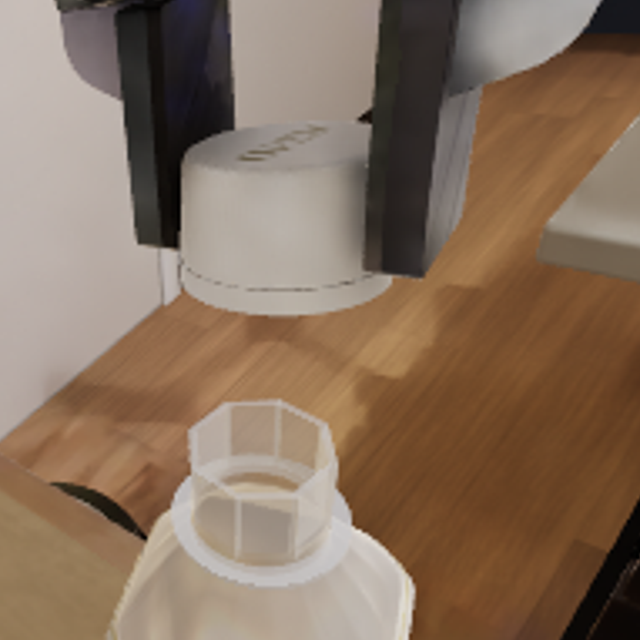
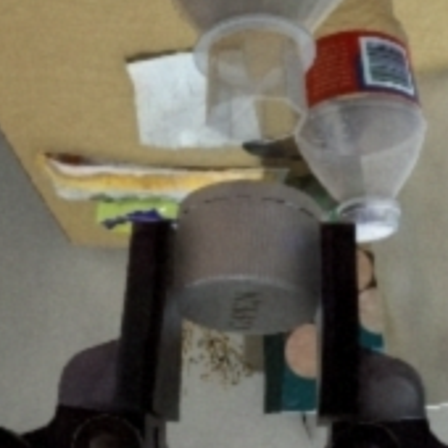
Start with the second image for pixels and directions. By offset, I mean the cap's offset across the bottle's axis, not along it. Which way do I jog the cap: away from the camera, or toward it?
away
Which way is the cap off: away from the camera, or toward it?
toward
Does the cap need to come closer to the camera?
No.
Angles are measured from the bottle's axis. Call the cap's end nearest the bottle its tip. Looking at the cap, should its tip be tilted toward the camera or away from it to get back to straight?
toward
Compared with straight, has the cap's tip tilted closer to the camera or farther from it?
Farther from the camera.
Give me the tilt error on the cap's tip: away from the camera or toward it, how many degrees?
Away from the camera, 10°
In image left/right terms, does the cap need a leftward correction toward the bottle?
No
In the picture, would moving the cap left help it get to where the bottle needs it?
No
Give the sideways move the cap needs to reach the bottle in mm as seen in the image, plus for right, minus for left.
+2 mm
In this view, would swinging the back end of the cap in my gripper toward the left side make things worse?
Yes
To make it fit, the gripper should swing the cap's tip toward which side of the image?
Left
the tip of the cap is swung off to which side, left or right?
right
